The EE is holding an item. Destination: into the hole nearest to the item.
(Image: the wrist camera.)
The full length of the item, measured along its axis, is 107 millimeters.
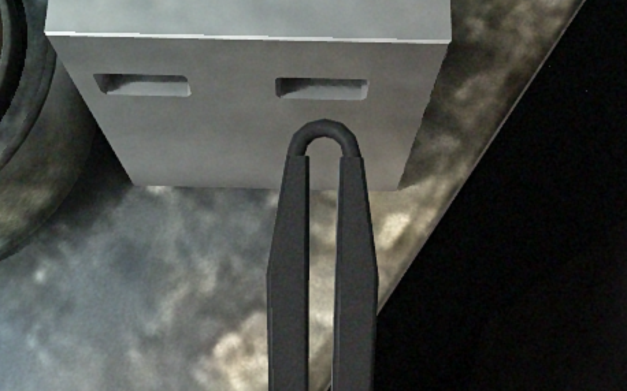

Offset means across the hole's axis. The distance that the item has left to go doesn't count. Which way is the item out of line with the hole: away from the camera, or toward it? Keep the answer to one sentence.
It is out of line toward the camera.
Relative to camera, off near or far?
Near
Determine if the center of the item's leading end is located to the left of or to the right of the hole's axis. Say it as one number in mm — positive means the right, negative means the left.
+0.8
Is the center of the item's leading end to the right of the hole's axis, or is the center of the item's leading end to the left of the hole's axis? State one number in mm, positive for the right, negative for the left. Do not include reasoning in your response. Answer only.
+0.8
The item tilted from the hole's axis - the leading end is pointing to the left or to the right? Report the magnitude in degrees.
0 deg
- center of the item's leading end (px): [324, 119]
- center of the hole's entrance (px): [321, 89]
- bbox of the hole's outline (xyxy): [274, 77, 369, 100]
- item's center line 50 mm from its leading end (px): [320, 356]
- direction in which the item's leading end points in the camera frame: [0.03, -0.96, 0.28]
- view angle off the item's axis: 65 deg
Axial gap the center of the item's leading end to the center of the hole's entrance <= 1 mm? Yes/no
no
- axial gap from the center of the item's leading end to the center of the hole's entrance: 12.9 mm
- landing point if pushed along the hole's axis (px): [325, 64]
